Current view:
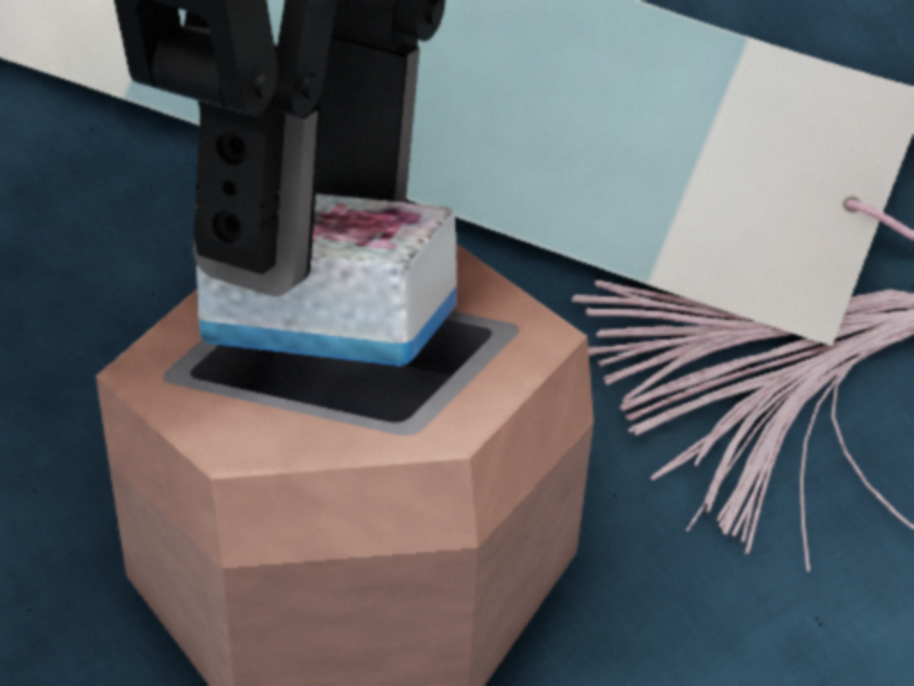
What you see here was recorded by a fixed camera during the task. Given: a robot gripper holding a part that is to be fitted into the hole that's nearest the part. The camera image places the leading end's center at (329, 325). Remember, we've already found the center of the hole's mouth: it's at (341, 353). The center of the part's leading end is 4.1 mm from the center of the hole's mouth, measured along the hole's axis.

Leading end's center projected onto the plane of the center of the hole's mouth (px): (331, 343)
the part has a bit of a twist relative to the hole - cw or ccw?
ccw
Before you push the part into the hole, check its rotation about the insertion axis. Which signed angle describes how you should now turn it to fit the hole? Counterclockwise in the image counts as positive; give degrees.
-11.6°
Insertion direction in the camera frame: [0.08, 0.86, 0.50]
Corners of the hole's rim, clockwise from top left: (182, 377), (283, 287), (498, 330), (402, 425)
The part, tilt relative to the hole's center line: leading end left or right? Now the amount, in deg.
Left, 4.3°
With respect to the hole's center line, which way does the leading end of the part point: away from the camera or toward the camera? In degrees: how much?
Toward, 6.4°
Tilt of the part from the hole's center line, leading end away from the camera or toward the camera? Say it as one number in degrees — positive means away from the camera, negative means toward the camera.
-6.4
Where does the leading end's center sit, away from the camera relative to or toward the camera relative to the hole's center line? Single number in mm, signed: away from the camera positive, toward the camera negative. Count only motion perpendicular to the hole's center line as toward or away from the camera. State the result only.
4.3
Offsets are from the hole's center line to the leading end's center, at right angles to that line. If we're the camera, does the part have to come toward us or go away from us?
toward us
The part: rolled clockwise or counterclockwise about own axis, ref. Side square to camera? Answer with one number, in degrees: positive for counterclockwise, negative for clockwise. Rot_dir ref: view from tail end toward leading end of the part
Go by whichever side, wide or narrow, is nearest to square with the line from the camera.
-19.9
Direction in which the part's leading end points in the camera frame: [0.01, 0.92, 0.39]
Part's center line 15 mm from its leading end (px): (327, 254)
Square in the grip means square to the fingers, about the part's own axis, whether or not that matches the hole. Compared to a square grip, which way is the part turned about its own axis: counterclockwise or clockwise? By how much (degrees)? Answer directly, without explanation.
Counterclockwise, 9.9°
